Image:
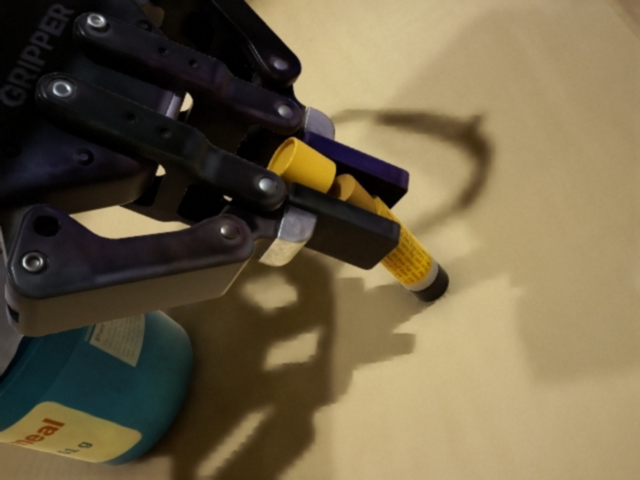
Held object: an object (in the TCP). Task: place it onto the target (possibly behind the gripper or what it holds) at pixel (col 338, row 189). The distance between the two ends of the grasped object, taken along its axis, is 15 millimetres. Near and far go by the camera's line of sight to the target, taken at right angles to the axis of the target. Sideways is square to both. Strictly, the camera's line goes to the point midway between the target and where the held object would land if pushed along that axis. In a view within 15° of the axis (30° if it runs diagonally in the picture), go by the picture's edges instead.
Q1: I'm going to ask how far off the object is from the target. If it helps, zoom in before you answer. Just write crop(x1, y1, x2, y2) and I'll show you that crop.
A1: crop(250, 120, 370, 240)
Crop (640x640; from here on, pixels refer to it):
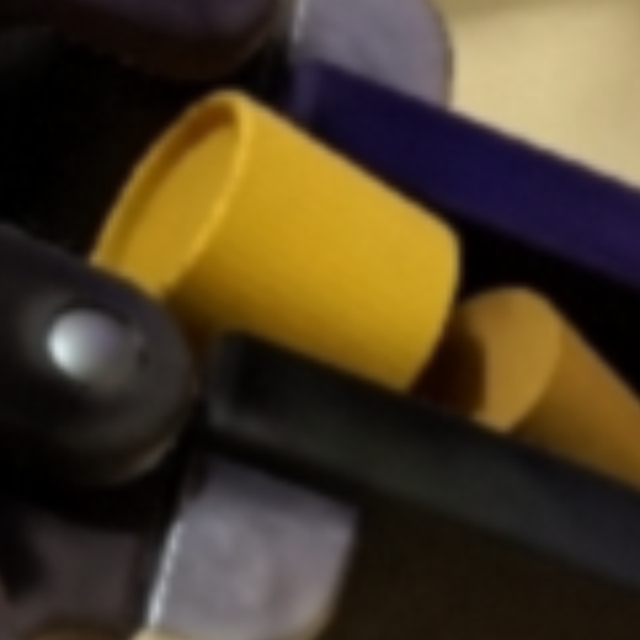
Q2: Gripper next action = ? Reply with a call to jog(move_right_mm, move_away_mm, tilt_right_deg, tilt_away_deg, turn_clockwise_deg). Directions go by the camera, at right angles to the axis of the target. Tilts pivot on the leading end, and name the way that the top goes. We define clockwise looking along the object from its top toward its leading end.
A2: jog(2.7, -2.1, 13, -14, 0)
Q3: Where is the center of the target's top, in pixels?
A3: [474, 371]
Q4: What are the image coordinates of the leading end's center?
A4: [378, 341]
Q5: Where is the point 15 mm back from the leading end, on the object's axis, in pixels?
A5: [167, 211]
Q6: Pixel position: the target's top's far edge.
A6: [429, 326]
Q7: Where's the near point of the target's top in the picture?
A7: [520, 418]
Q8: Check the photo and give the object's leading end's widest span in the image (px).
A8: 267 px
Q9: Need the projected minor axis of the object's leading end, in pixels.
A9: 108 px
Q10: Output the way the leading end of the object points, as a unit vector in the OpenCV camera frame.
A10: [0.78, 0.44, 0.44]
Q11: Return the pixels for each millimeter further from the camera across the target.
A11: 11.1
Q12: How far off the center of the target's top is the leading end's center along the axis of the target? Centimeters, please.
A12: 0.49 cm
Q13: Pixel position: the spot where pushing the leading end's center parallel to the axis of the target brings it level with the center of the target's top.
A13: [424, 387]
